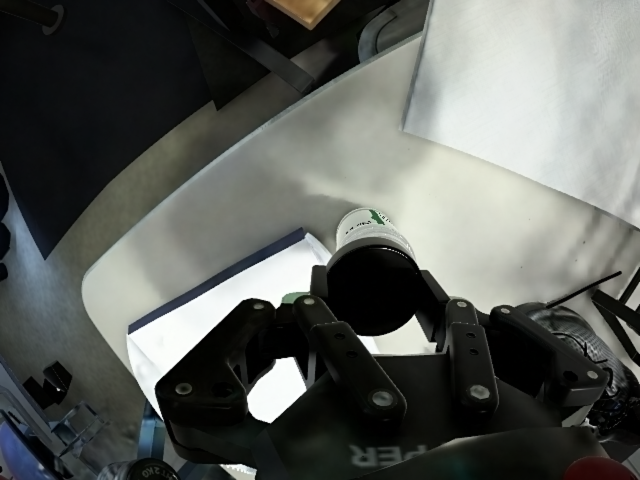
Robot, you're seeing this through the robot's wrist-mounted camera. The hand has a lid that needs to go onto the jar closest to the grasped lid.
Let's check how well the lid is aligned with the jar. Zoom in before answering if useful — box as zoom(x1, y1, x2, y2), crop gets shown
zoom(310, 190, 460, 340)
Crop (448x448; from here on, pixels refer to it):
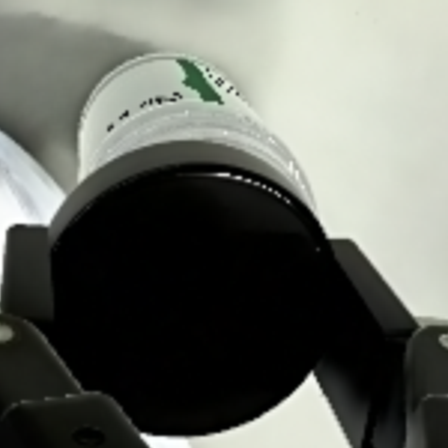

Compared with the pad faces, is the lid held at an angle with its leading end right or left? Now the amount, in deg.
2° right

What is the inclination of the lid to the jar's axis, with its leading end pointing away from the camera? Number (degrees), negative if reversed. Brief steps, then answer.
Leading end at (181, 278)
10 mm back along its center line: (189, 303)
If it were straight, that would be at (187, 299)
The difference has a component of 4.5 px away from the camera
At about 5.66 px/mm, that's 4.5 / 5.66 = 0.8 mm
Its back end leans asin(0.8 / 10) = 5° that way, so its leading end points toward the camera
So: -5
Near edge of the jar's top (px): (172, 143)
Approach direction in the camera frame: [0.06, -0.22, 0.97]
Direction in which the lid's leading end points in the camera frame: [0.02, -0.29, 0.96]
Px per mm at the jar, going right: 5.5
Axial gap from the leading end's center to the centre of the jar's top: 9.1 mm
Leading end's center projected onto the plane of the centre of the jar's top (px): (177, 260)
